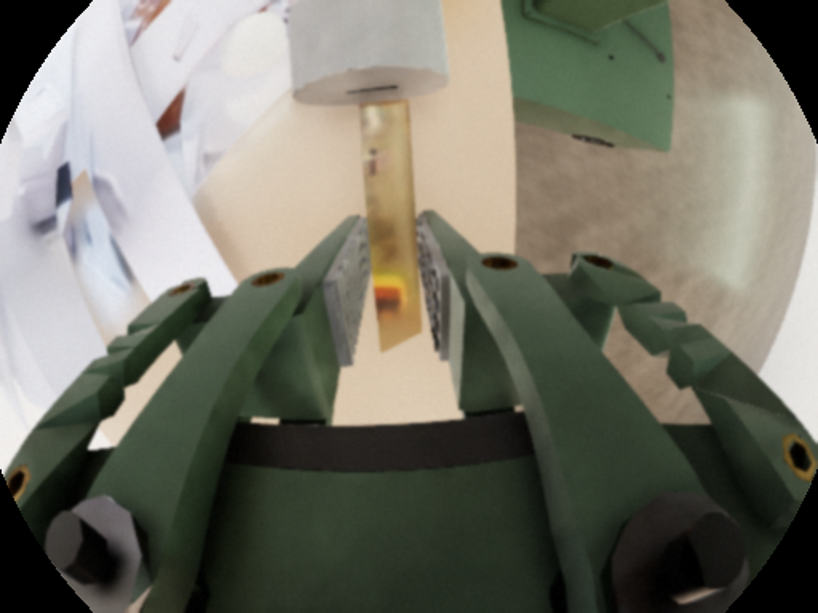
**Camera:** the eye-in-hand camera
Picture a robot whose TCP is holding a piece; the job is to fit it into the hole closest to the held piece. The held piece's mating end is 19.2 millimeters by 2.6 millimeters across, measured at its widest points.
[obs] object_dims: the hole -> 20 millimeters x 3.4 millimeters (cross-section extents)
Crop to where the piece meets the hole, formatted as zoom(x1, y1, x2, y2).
zoom(290, 30, 530, 270)
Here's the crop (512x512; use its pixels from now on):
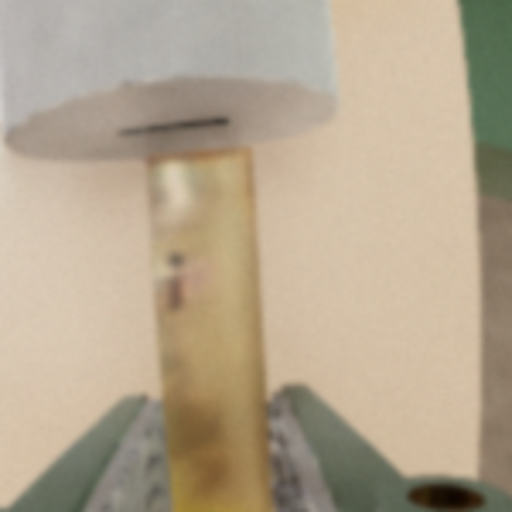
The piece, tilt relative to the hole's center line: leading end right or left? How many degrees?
Right, 1°
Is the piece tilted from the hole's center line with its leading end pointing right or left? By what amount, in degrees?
Right, 1°
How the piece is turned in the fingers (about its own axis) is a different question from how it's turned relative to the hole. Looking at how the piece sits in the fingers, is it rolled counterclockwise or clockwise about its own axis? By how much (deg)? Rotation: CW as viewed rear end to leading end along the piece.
Clockwise, 13°
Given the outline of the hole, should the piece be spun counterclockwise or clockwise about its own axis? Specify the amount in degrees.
Counterclockwise, 12°
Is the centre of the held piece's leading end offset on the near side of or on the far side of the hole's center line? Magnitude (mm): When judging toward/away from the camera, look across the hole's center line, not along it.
Unclear from this view: probably between 7.0 mm to the near side and 5.0 mm to the far side. A closer look or another angle would help.
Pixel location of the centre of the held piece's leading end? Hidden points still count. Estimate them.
[198, 149]
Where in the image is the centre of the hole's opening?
[172, 126]
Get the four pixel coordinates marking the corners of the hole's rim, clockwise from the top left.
[115, 131], [228, 118], [228, 123], [118, 135]
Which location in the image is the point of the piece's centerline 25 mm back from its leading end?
[207, 281]
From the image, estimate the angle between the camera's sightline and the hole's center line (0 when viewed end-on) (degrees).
76°
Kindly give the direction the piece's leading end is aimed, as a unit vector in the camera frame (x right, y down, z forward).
[-0.06, -0.88, -0.47]
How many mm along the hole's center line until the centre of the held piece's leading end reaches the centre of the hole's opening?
5.4 mm
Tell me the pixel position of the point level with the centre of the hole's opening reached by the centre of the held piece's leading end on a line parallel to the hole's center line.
[195, 121]
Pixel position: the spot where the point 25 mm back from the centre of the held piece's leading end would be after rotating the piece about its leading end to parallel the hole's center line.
[210, 281]
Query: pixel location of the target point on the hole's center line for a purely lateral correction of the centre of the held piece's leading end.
[174, 153]
